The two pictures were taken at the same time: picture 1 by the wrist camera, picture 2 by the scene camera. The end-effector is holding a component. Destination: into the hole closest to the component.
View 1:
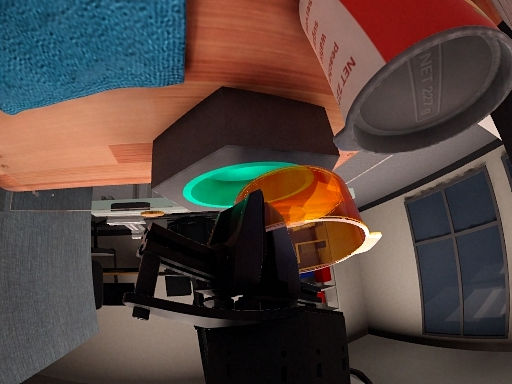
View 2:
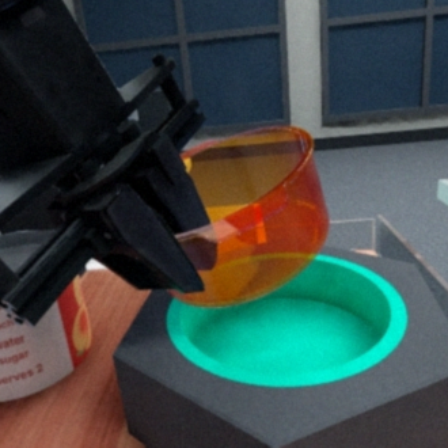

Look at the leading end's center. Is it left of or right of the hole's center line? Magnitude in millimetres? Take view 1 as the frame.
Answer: Right, 27.5 mm
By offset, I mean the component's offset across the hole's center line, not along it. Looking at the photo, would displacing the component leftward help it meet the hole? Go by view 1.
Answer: Yes
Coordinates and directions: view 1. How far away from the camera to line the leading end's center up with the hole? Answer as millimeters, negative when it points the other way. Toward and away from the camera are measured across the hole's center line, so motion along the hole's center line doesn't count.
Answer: 2.8
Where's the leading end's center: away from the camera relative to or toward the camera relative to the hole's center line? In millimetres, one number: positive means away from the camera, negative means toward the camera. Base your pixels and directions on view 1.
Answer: -2.8
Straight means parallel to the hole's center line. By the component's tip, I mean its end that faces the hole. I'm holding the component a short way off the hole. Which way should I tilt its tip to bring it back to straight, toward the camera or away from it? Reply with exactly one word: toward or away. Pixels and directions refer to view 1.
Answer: toward
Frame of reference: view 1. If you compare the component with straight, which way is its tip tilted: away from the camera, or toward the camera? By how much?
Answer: Away from the camera, 19.6 degrees
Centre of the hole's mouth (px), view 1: (249, 190)
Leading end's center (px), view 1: (290, 201)
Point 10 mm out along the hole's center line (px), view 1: (251, 203)
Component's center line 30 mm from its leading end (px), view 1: (298, 241)
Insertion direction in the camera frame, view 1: [-0.14, -0.95, 0.29]
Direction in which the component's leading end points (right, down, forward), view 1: [-0.08, -0.80, 0.59]
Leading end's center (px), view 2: (246, 248)
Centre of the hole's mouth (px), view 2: (281, 302)
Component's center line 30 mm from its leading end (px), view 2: (219, 193)
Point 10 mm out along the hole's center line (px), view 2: (280, 280)
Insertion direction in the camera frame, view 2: [0.10, 0.95, 0.31]
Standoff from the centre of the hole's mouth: 13.8 mm
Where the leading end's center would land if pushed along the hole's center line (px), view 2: (248, 276)
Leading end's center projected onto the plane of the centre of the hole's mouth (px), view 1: (287, 182)
